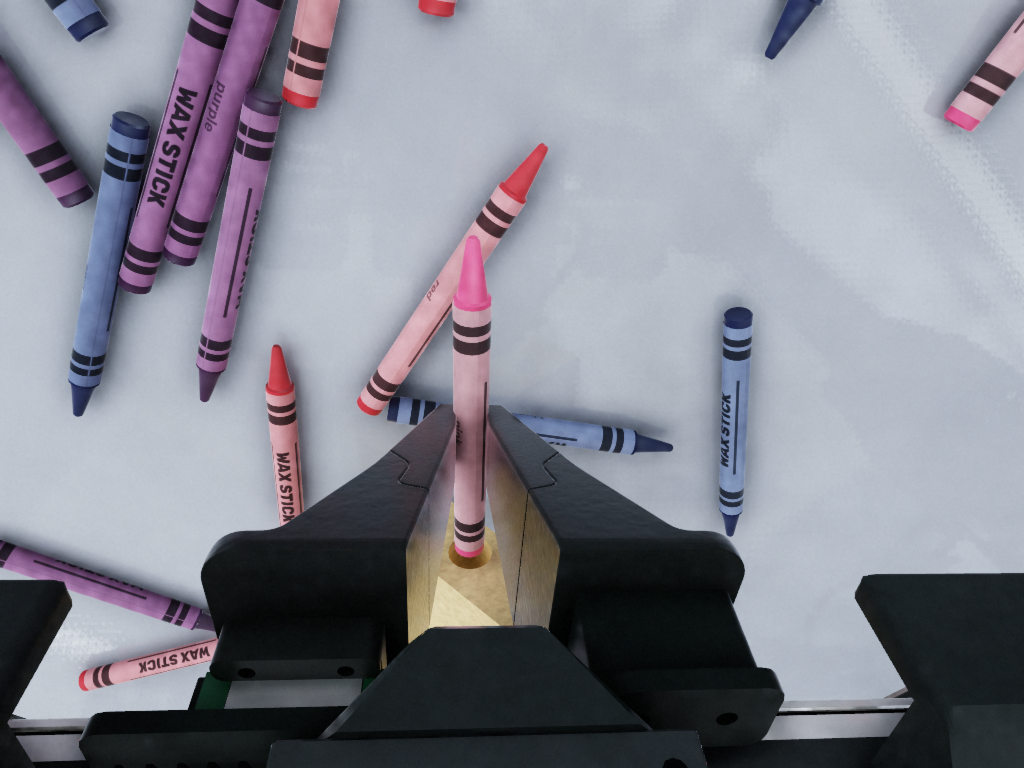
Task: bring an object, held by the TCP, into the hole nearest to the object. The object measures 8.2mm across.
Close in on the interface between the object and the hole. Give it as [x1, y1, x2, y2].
[370, 430, 560, 620]
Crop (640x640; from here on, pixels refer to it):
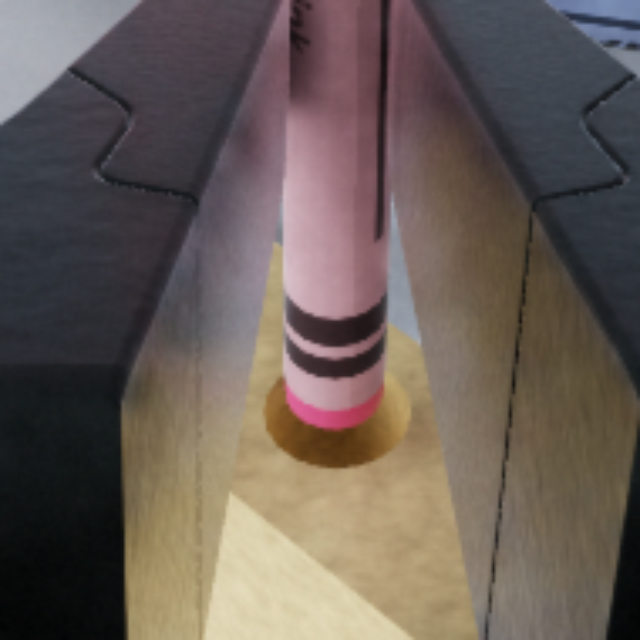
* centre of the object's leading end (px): (334, 394)
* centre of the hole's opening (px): (337, 411)
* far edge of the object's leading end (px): (335, 356)
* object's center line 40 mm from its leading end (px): (339, 31)
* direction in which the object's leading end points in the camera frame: [-0.05, 0.80, 0.60]
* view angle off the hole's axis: 42°
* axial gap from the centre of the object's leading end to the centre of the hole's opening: 7.1 mm
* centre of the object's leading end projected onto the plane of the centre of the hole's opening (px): (333, 452)
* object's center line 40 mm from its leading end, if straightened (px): (343, 11)
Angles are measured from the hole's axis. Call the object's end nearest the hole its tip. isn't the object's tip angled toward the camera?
no
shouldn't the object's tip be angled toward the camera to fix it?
yes
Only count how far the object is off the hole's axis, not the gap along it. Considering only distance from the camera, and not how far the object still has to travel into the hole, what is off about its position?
It is too close to the camera
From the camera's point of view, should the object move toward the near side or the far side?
Toward the far side.
